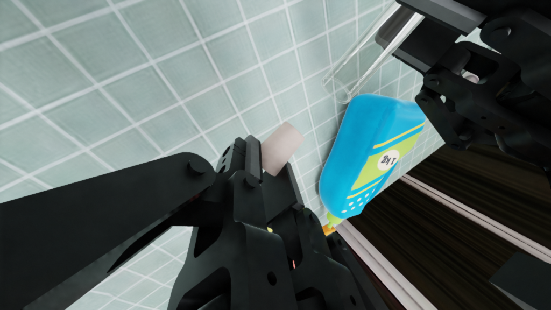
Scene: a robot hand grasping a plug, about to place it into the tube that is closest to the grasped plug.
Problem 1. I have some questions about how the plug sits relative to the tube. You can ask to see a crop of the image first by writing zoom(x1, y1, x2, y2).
zoom(250, 60, 400, 210)
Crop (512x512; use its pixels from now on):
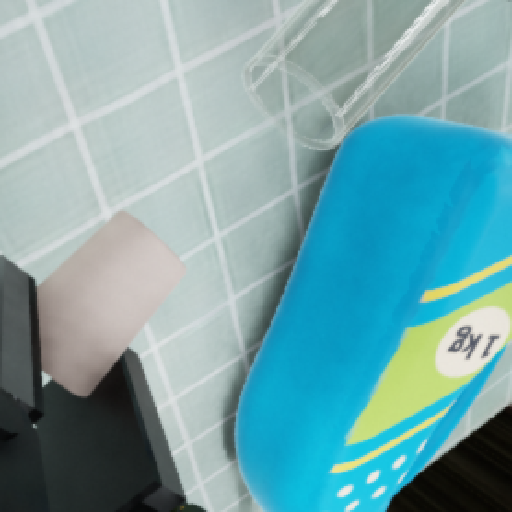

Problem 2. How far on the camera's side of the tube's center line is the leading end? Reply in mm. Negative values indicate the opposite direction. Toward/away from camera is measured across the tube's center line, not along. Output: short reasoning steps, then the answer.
Leading end at (154, 239), tube at (288, 107)
Gap along the axis ≈ 29.2 mm
Pushed straight in, it lands at (273, 107)
Its miss has a component of 10.4 px further from the camera
Scale that way ≈ 2.78 px/mm
Offset = 10.4 / 2.78 = 3.7 mm
Final answer: -3.7

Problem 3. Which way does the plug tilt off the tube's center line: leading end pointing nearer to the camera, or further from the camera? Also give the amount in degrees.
2 degrees nearer

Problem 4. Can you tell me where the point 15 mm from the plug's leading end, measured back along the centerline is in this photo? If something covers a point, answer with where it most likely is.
(94, 305)

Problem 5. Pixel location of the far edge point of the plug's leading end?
(152, 243)

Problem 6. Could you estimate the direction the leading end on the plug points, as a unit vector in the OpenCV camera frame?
[0.68, -0.73, -0.08]

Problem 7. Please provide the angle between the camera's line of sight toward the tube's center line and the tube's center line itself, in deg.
66

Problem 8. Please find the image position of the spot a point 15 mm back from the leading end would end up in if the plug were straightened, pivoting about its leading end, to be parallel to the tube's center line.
(95, 306)

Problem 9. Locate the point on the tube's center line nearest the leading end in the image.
(165, 245)
